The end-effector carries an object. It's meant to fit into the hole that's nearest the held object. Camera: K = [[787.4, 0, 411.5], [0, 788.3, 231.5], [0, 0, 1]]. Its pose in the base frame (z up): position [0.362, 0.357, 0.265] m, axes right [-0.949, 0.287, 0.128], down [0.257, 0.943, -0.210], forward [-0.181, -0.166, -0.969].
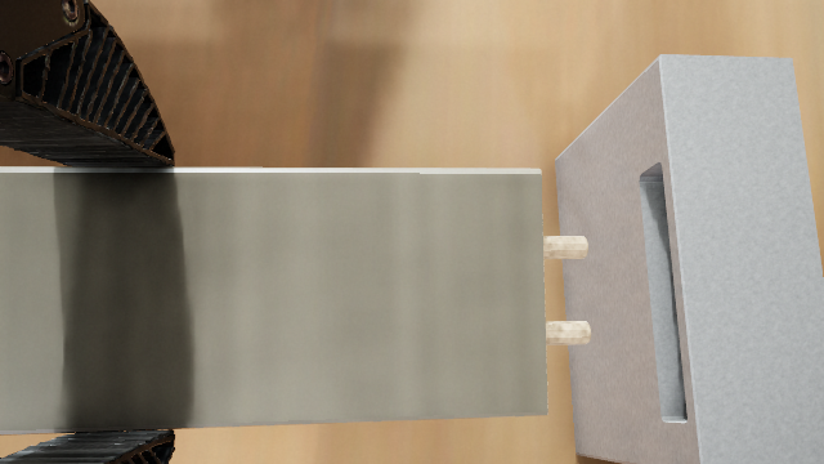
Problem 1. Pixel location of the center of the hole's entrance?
(661,290)

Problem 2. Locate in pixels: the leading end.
(587,289)

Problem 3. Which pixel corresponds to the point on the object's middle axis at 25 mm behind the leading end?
(492,291)

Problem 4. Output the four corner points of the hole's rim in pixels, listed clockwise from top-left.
(638,175), (661,159), (688,423), (661,421)

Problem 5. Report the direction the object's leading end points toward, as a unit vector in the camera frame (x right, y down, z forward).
[0.99, -0.01, 0.12]

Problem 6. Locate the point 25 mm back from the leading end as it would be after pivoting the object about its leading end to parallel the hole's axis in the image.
(492,290)

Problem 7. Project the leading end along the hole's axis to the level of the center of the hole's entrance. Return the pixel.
(649,288)

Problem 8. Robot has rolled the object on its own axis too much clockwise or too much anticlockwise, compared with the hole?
clockwise

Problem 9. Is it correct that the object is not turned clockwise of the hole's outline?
No

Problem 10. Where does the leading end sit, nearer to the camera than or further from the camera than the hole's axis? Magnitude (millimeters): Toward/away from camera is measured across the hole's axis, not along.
7.1 mm further

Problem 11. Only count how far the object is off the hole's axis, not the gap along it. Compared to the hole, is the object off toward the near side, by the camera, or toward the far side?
Toward the far side, 7.1 mm.

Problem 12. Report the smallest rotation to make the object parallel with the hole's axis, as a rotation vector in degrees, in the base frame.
[0, 0, 0]

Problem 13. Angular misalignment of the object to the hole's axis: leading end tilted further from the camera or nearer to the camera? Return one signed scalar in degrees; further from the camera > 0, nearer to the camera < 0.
0

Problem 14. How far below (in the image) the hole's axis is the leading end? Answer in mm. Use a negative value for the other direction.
-0.5

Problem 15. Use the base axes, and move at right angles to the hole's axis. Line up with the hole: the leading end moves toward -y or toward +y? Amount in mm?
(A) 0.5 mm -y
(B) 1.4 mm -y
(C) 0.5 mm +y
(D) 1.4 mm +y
D

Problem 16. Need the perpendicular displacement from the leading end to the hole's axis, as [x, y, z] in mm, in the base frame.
[0.4, 1.4, 6.9]

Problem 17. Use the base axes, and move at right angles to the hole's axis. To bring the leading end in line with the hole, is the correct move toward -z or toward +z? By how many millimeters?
6.9 mm +z

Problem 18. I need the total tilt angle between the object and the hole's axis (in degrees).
1
